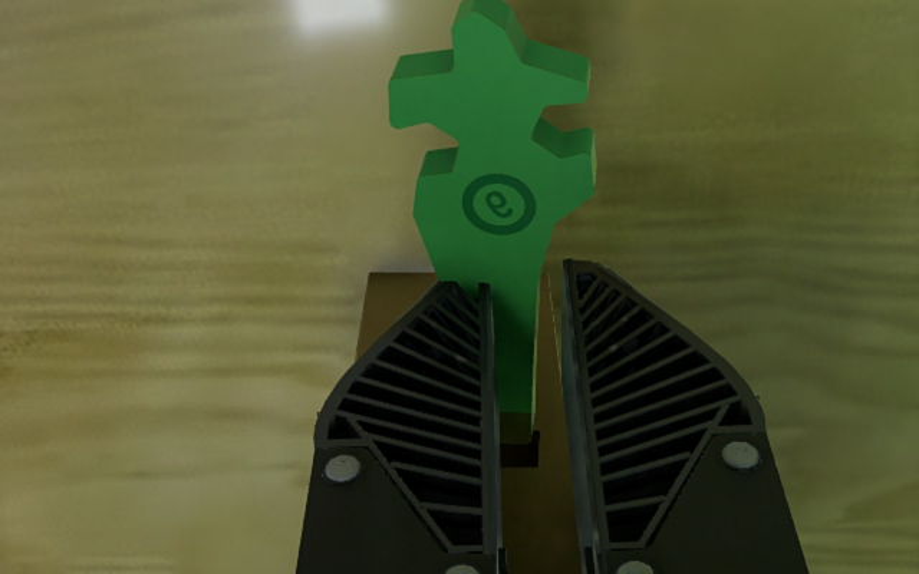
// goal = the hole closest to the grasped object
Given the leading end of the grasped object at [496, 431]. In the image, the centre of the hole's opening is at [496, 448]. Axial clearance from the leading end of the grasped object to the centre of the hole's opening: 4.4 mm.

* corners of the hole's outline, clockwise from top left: [452, 430], [539, 430], [543, 467], [451, 467]
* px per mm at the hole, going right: 5.4
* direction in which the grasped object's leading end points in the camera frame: [0.03, 0.77, 0.64]
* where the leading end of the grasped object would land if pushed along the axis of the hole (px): [495, 450]
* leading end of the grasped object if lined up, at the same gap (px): [497, 429]
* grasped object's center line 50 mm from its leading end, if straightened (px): [501, 184]

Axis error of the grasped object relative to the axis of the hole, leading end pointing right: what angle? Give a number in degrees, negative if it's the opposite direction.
1

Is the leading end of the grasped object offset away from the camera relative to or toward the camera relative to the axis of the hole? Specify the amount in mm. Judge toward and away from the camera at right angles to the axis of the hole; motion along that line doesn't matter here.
toward, 0.7 mm

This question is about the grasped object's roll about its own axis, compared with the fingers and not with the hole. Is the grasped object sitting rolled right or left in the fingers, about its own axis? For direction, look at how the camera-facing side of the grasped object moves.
left

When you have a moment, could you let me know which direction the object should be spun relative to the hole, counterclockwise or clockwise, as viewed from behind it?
Counterclockwise

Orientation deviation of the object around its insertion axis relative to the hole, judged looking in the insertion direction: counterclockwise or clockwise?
clockwise

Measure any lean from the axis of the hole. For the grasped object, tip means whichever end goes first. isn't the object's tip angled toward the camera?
no

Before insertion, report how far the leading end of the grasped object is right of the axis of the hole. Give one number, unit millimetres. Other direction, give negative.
-0.2
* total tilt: 10 degrees
